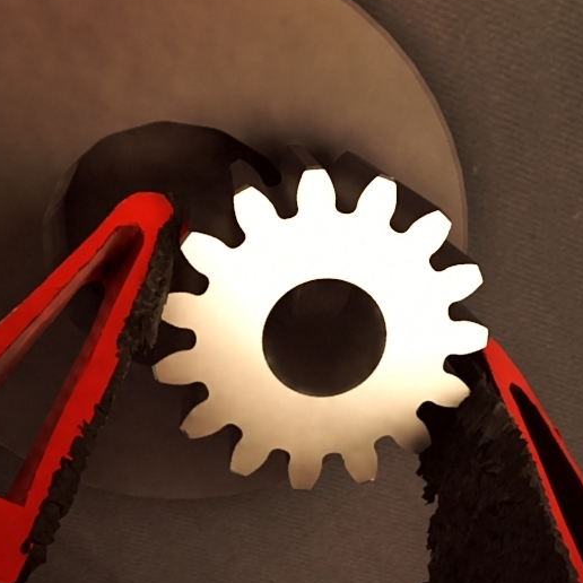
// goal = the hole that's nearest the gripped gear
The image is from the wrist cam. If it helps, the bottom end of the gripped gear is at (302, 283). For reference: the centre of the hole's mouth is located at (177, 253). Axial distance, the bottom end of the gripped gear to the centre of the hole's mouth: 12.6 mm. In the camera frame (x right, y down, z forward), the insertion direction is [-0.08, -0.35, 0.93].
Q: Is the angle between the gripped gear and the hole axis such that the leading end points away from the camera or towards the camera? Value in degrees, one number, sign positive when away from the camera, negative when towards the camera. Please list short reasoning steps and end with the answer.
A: Leading end at (302, 283)
20 mm back along its center line: (319, 324)
If it were straight, that would be at (309, 338)
The difference has a component of 14.2 px towards the camera
At about 7.05 px/mm, that's 14.2 / 7.05 = 2.0 mm
Its back end leans asin(2.0 / 20) = 6° that way, so its leading end points away from the camera
Answer: 6

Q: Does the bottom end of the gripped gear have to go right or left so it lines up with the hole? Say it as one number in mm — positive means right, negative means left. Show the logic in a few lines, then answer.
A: Leading end at (302, 283), hole at (177, 253)
Gap along the axis ≈ 12.6 mm
Pushed straight in, it lands at (299, 256)
Its miss has a component of 121.8 px right
Scale that way ≈ 6.01 px/mm
Offset = 121.8 / 6.01 = 20.3 mm
Answer: -20.3

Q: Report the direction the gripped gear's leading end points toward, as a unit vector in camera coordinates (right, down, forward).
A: [-0.14, -0.26, 0.96]

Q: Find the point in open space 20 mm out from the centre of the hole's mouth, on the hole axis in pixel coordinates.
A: (162, 299)

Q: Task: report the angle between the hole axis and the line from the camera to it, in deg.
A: 20
